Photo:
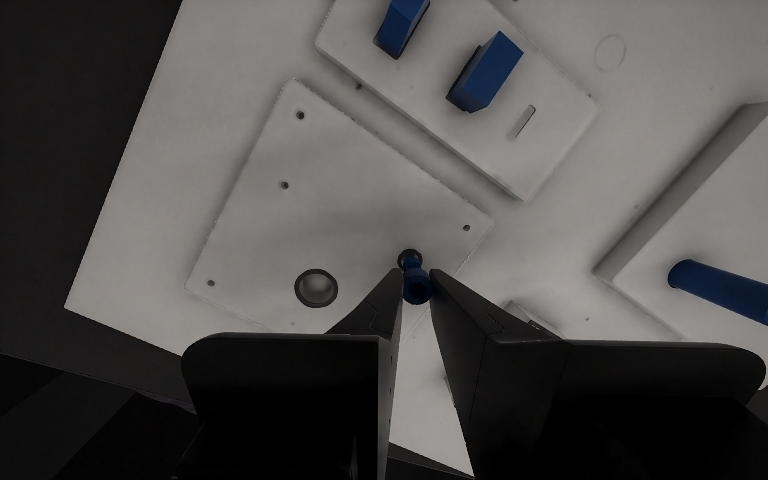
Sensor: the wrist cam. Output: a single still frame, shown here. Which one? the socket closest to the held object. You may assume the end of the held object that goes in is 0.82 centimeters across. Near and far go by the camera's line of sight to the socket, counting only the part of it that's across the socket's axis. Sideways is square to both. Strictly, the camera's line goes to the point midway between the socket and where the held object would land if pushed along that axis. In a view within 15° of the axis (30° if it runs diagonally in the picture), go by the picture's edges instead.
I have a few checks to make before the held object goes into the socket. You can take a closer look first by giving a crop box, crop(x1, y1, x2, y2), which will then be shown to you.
crop(360, 200, 460, 300)
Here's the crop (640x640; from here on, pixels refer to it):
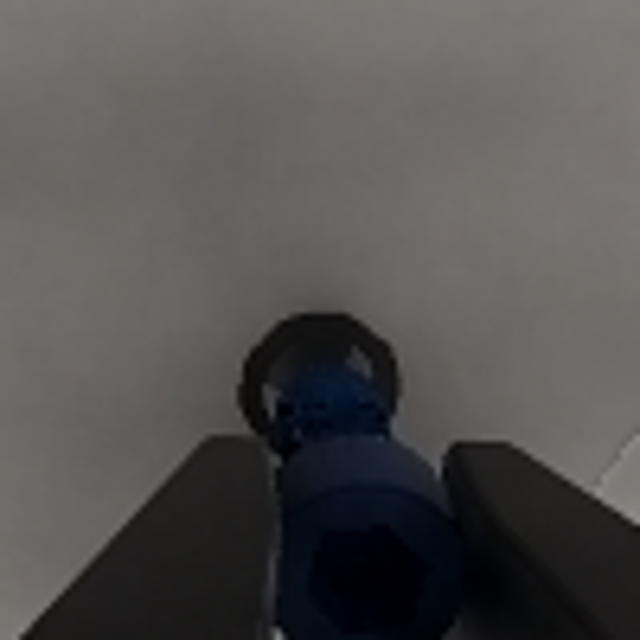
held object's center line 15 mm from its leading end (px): (345, 488)
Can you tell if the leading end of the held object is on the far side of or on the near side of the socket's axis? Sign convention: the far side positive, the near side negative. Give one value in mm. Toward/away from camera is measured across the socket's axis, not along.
+0.3
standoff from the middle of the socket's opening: 3.2 mm
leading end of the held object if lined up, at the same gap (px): (327, 405)
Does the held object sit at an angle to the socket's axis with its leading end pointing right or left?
right
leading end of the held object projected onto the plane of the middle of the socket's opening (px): (320, 393)
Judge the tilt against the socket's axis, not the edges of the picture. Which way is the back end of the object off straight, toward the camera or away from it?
Toward the camera, by 3°.
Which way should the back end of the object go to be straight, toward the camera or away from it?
Away from the camera, by 3°.
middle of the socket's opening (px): (320, 389)
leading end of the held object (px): (327, 409)
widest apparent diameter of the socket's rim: 112 px
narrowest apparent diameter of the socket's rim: 103 px
